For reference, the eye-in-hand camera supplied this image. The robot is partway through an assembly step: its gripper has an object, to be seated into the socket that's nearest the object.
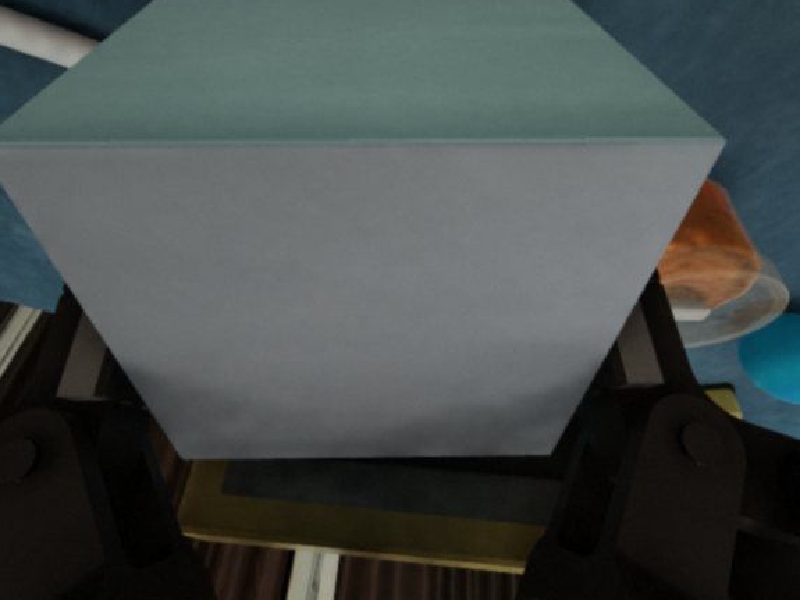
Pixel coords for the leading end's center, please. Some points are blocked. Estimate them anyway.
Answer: [368, 309]
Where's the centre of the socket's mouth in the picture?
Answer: [438, 313]
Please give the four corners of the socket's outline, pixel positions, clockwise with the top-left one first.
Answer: [322, 199], [557, 215], [613, 486], [268, 453]
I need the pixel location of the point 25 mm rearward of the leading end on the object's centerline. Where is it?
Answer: [366, 235]
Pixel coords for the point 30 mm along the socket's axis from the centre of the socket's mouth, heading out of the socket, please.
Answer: [452, 250]
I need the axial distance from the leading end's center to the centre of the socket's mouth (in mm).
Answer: 10.1 mm
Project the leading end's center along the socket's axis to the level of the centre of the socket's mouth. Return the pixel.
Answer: [368, 327]
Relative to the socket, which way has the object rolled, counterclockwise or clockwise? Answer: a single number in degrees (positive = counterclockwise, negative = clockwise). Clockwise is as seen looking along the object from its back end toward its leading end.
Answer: 5
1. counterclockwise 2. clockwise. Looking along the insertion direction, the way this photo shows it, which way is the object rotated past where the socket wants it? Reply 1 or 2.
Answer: 1
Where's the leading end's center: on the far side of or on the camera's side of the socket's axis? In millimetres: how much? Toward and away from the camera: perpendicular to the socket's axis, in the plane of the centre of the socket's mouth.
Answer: camera's side, 6.4 mm
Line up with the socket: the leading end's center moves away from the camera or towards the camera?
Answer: away
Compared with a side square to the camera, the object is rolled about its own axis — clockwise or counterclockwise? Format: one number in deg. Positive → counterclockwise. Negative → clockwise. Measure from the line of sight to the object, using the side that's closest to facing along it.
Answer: -2
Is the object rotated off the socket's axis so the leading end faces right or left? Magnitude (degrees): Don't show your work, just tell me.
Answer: right, 2°
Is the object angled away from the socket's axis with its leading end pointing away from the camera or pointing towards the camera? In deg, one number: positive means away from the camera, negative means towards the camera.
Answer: -10
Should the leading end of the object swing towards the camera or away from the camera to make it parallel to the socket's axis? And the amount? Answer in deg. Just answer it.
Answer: away, 10°
